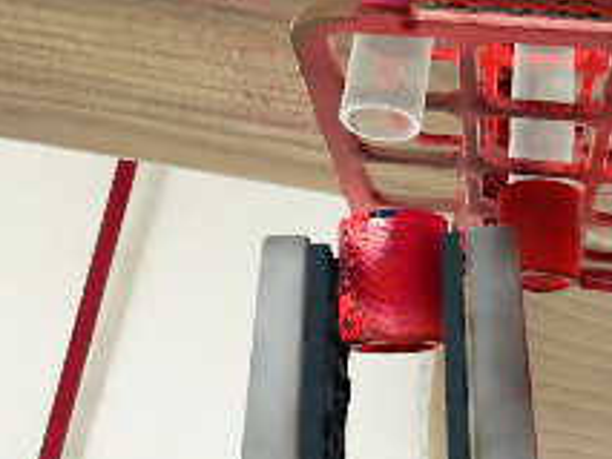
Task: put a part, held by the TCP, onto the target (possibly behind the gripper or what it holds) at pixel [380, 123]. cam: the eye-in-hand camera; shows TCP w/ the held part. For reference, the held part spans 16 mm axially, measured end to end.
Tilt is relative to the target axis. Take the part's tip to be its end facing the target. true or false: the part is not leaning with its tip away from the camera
true
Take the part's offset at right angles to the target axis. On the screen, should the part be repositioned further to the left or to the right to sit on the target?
It should be repositioned further to the left.
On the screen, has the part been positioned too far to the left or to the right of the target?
It has been positioned too far to the right.
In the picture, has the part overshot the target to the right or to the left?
It has overshot to the right.
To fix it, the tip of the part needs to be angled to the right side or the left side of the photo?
It needs to be angled to the right side.
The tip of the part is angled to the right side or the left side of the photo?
It is angled to the left side.
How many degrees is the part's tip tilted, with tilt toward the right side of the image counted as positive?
-10°
